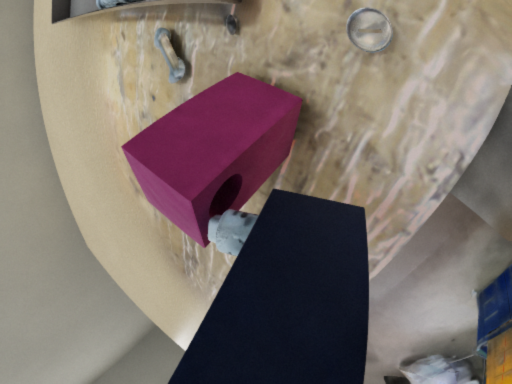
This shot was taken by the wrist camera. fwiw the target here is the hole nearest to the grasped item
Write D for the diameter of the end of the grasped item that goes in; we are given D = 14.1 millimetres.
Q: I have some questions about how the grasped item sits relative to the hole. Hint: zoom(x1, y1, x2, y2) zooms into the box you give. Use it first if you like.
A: zoom(140, 140, 300, 300)
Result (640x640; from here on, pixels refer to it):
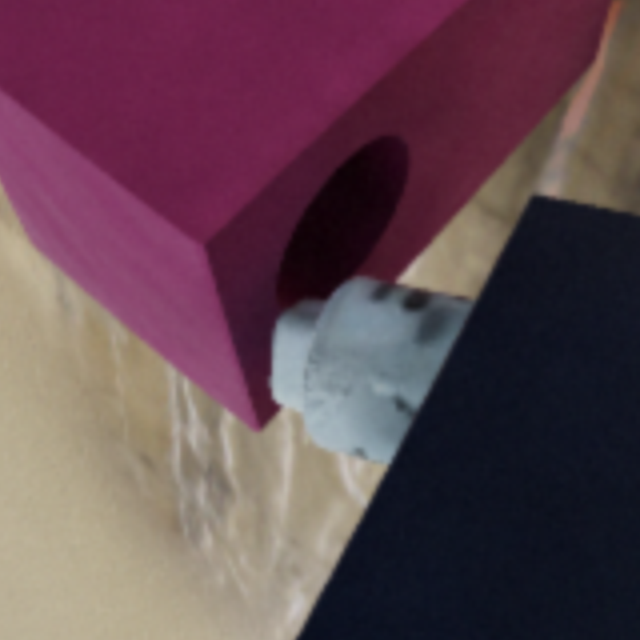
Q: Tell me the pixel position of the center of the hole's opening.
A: (346, 226)
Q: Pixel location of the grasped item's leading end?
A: (286, 348)
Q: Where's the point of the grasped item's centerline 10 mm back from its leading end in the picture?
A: (404, 377)
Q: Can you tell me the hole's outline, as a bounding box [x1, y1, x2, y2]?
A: [276, 134, 410, 314]
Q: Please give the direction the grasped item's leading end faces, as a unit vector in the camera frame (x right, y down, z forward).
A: [-0.96, -0.18, 0.23]
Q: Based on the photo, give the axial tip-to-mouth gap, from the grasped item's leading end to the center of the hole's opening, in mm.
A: 2.6 mm
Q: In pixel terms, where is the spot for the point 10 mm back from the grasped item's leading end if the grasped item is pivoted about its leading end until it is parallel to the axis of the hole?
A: (385, 420)
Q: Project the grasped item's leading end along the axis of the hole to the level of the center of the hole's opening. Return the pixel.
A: (263, 330)
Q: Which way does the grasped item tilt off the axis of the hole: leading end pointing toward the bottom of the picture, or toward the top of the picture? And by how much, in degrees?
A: Down, 21°
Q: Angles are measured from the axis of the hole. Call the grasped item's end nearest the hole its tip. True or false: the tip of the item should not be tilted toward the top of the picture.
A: False
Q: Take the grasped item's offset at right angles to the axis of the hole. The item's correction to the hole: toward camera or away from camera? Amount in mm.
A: Away from camera, 1.7 mm.
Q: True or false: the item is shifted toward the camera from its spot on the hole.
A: True
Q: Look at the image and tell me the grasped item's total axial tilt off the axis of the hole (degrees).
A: 21°
